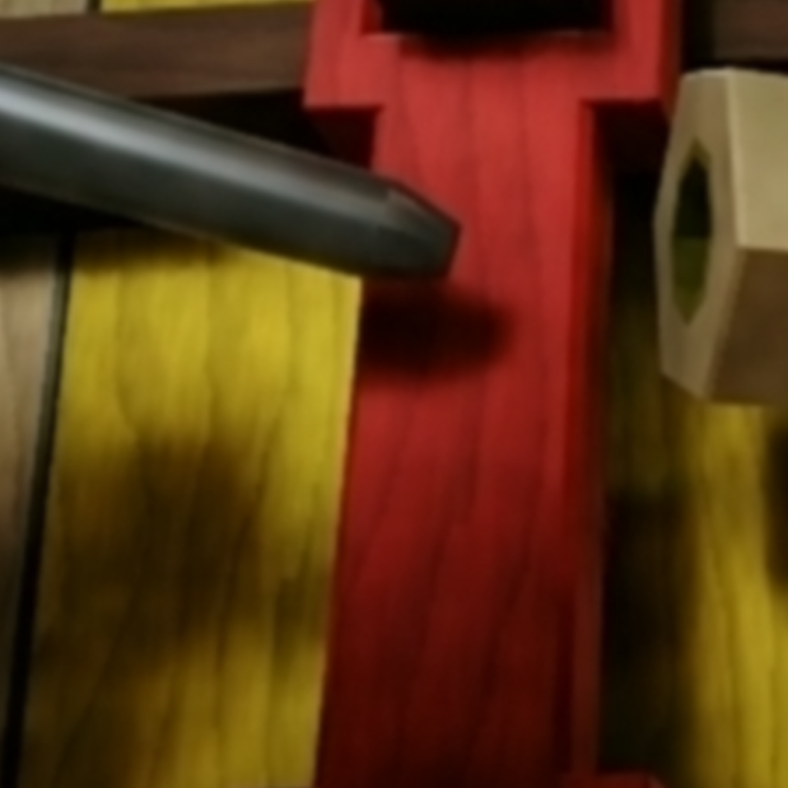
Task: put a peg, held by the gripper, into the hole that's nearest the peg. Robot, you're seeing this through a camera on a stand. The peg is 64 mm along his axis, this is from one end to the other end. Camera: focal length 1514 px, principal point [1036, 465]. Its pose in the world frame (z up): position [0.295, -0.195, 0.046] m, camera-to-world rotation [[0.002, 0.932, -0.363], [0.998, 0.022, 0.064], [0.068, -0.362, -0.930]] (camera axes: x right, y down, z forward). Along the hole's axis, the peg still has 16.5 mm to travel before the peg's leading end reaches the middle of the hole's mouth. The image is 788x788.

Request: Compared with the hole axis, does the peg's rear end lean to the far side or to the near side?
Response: far side

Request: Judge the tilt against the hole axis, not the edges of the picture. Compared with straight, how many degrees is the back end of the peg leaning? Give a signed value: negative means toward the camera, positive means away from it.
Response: +7°

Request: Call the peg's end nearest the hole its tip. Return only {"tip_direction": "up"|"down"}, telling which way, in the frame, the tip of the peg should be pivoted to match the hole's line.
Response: {"tip_direction": "up"}

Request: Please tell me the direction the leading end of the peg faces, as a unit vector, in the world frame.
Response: [0.09, 0.93, -0.36]

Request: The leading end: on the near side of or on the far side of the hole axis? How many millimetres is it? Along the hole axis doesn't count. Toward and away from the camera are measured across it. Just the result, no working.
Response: far side, 1 mm

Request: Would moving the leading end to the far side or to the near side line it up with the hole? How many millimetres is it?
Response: near side, 1 mm

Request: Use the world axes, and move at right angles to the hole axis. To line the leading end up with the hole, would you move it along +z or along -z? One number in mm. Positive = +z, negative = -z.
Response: +2
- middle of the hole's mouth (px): [691, 232]
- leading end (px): [456, 250]
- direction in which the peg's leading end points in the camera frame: [0.90, 0.24, 0.36]
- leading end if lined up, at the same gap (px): [459, 210]
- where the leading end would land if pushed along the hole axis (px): [685, 269]
